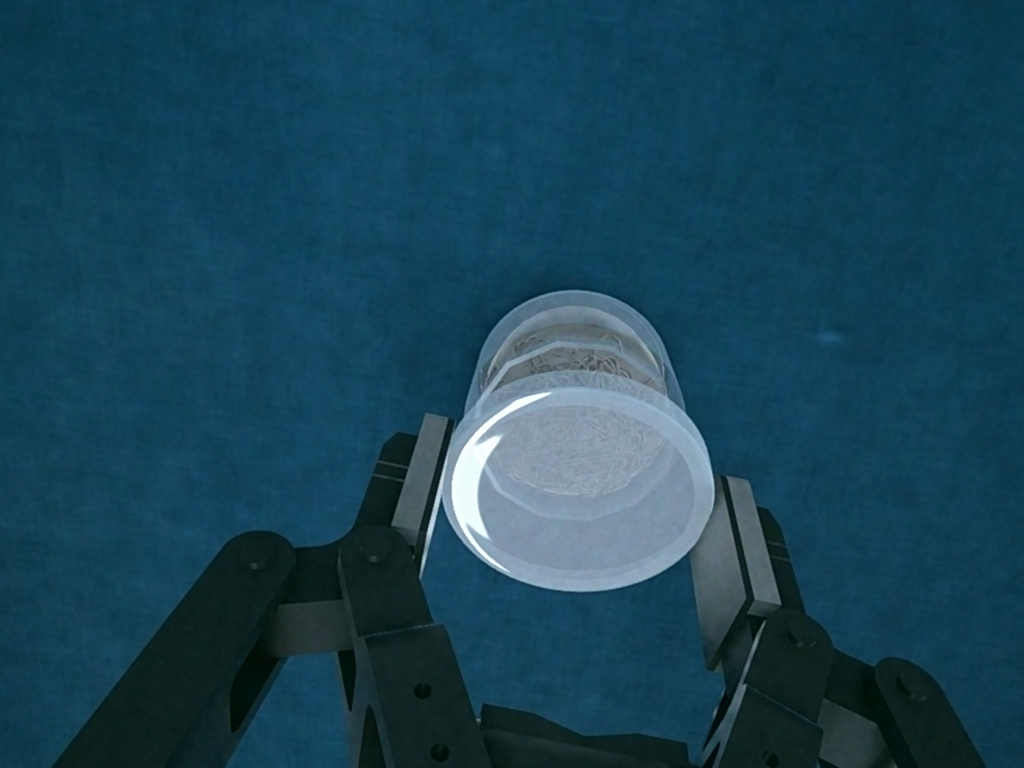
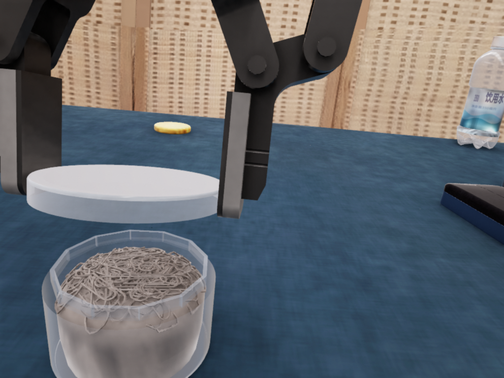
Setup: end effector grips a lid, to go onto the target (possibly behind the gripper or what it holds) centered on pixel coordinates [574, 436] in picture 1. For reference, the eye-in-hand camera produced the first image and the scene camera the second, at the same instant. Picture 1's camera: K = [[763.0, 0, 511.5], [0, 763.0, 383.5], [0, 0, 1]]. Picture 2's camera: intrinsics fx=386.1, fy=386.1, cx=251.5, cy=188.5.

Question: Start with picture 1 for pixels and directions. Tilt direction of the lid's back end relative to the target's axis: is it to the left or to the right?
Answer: left

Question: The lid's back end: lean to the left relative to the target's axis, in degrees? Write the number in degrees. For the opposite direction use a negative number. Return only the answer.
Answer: 2.0

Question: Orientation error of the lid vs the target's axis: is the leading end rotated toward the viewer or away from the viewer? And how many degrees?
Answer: toward, 9.5°

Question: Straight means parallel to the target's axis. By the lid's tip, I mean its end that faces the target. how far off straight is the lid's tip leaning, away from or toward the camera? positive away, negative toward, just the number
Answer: -9.5°

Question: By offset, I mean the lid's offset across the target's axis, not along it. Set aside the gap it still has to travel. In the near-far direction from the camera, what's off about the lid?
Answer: It's too near the camera.

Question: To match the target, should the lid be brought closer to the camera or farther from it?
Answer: Farther
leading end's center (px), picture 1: (575, 479)
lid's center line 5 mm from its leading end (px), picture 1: (575, 494)
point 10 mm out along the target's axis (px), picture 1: (574, 455)
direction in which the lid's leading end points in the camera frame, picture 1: [0.08, -0.56, 0.82]
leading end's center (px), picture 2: (132, 198)
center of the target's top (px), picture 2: (133, 262)
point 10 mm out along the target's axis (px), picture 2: (133, 237)
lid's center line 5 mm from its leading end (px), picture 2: (133, 183)
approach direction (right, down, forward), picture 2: [-0.09, 0.94, 0.33]
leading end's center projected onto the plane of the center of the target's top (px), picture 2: (133, 266)
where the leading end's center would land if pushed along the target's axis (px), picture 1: (574, 427)

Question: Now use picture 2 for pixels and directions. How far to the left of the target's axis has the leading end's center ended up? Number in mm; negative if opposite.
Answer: 0
